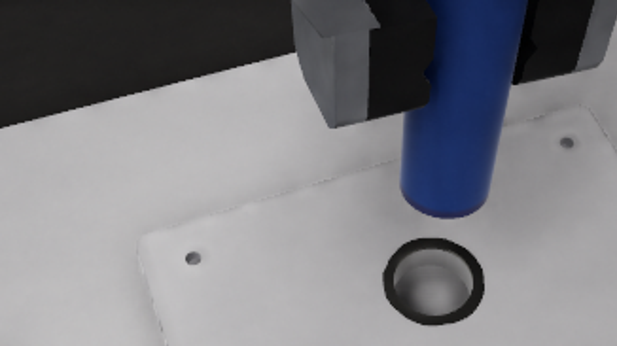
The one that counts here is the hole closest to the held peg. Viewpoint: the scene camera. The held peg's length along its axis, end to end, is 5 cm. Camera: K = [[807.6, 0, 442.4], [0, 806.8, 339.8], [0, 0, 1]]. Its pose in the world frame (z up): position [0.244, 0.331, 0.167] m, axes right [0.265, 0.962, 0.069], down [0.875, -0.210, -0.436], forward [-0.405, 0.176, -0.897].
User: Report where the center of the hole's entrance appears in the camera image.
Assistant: (433, 280)

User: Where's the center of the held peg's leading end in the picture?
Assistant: (444, 186)

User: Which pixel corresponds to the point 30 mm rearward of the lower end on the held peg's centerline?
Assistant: (463, 45)

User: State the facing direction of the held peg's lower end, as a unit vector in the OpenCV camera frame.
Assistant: [-0.09, 0.53, 0.84]

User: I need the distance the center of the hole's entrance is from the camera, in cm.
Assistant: 17.4 cm

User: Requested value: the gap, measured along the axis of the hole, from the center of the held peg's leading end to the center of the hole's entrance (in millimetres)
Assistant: 33.1 mm

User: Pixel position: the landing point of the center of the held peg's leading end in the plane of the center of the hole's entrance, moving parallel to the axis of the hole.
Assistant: (433, 279)

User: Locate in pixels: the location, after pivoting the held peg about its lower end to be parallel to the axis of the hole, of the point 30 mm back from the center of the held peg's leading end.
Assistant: (459, 60)

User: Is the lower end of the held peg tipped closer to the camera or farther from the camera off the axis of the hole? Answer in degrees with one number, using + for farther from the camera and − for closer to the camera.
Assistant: -6

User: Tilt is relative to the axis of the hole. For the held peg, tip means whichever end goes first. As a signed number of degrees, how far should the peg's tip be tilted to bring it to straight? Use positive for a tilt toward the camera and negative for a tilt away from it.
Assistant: -6°

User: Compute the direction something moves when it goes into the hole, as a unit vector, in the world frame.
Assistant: [0.00, 0.00, -1.00]

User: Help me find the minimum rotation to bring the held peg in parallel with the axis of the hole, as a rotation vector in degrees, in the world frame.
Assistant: [3, 6, 0]

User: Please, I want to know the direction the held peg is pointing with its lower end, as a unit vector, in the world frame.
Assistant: [0.10, -0.05, -0.99]

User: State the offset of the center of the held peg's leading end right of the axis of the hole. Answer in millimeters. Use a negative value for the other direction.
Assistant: 0.0

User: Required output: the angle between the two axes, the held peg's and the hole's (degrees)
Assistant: 6°
